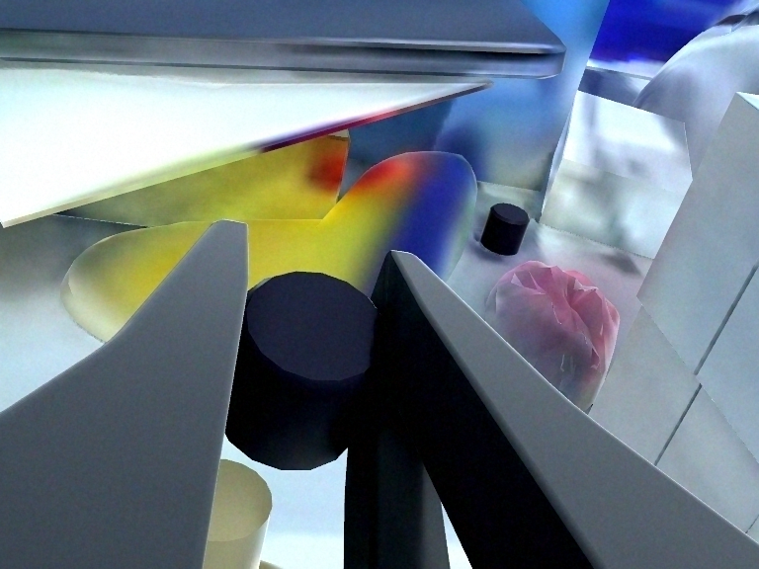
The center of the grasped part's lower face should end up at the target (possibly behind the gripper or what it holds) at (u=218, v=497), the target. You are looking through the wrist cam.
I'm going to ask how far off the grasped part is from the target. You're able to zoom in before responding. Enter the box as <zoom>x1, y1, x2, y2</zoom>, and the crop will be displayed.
<zoom>90, 129, 530, 569</zoom>
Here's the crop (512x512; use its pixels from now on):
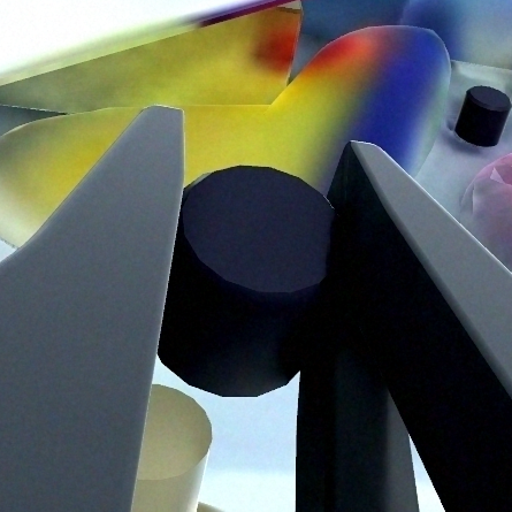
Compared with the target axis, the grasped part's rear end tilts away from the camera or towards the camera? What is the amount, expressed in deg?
towards, 12.7°
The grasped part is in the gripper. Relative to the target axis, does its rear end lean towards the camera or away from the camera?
towards
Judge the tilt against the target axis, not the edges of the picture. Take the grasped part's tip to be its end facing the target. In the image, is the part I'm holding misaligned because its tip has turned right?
No
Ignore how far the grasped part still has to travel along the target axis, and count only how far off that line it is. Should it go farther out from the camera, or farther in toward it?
Farther in toward the camera, 3.6 mm.
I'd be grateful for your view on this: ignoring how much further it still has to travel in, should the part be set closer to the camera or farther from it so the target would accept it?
closer
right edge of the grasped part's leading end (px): (312, 344)
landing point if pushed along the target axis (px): (211, 410)
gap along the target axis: 10.7 mm
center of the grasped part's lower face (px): (229, 326)
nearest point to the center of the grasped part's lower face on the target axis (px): (164, 342)
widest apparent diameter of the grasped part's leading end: 170 px
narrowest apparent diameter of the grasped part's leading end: 137 px
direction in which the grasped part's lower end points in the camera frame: [-0.27, 0.67, 0.69]
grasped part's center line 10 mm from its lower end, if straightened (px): (249, 237)
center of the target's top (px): (149, 429)
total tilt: 13.2°
